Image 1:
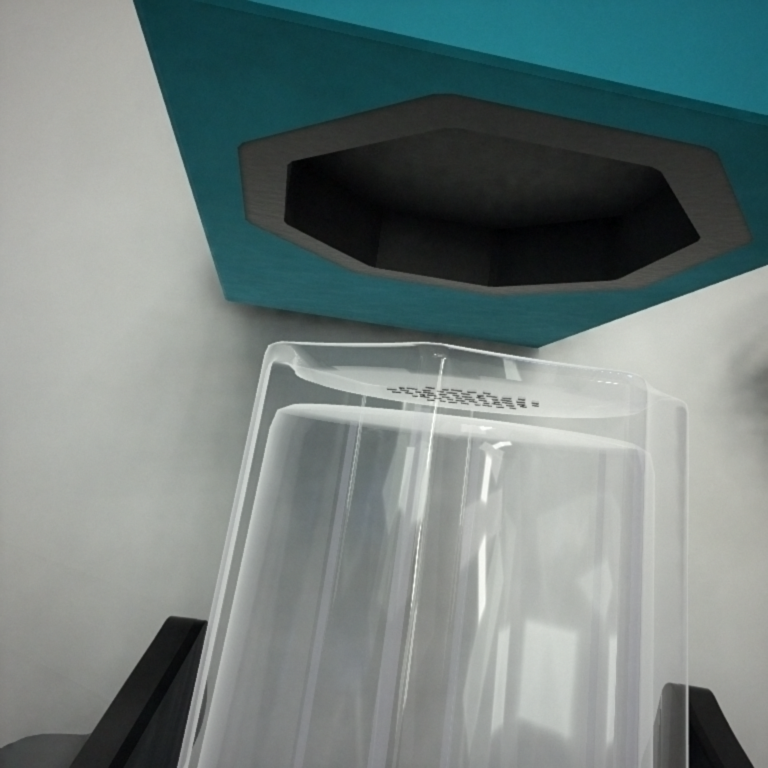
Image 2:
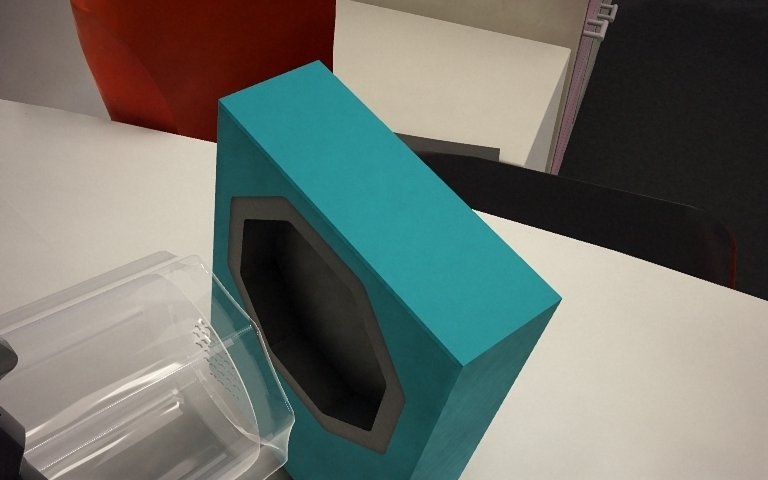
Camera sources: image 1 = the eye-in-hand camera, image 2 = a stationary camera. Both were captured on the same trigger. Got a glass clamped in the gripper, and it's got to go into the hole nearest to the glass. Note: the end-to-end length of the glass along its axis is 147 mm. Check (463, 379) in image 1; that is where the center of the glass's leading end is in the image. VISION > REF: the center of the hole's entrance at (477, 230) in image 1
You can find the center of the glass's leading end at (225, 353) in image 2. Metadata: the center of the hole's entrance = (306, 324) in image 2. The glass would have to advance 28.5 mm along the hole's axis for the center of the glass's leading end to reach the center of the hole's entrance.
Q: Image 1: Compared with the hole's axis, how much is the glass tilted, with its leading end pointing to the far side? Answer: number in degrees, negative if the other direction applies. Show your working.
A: Leading end at (463, 379)
50 mm back along its center line: (429, 688)
If it were straight, that would be at (429, 689)
The difference has a component of 0.9 px to the far side
At about 2.04 px/mm, that's 0.9 / 2.04 = 0.4 mm
Its tail end leans asin(0.4 / 50) = 0° that way
Final answer: 0

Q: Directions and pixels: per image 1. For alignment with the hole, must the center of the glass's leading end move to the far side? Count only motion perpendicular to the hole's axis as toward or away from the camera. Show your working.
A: Image 1: leading end at (463, 379), hole at (477, 230)
Image 2: leading end at (225, 353), hole at (306, 324)
Let g be the gap along the axis, d the offset away from image 1's camera, and s the offset to the right in image 1
s ≈ 0.4 mm
In image 1 it looks 24.4 mm out along the axis: 0.94 g + 0.34 d = 24.4
In image 2 it looks -4.3 mm across the axis (down is positive): 0.64 d + 0.76 s = -4.3
Solving: g = 28.6 mm, d = -7.2 mm
Final answer: Yes
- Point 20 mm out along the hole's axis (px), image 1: (465, 338)
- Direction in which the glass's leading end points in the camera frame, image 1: [0.12, -0.99, 0.10]
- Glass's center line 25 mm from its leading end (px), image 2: (147, 398)
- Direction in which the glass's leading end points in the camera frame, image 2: [0.76, -0.42, 0.50]
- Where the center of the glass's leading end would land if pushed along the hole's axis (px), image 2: (306, 308)
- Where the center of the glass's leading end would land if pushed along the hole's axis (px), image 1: (481, 216)

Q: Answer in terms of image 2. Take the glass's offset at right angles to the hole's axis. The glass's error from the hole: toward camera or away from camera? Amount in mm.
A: Toward camera, 5.7 mm.

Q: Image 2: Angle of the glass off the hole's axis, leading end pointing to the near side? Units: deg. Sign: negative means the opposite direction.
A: 0
